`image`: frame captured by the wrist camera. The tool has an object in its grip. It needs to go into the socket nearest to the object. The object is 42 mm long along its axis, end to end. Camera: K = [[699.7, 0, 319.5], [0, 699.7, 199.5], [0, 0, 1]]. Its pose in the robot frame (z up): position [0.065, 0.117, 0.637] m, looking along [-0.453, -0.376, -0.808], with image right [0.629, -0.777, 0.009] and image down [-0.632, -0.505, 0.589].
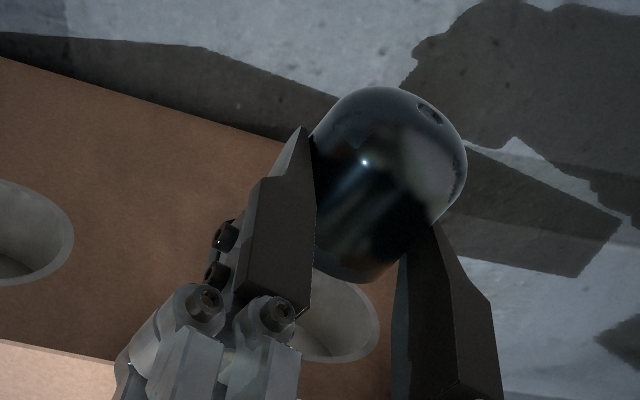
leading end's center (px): [325, 231]
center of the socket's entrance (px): [302, 304]
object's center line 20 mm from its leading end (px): [372, 178]
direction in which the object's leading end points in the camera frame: [-0.56, 0.66, 0.51]
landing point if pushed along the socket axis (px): [303, 272]
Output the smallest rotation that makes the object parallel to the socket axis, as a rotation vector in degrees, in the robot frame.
[0, 2, 12]
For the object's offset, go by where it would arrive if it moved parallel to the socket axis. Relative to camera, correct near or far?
Near
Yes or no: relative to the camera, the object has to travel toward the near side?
Yes
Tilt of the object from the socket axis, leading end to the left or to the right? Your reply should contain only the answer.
left
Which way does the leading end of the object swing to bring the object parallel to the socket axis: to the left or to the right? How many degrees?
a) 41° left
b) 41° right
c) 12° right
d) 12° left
c
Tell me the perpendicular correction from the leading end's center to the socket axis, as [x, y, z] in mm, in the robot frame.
[0.0, 0.1, 11.9]
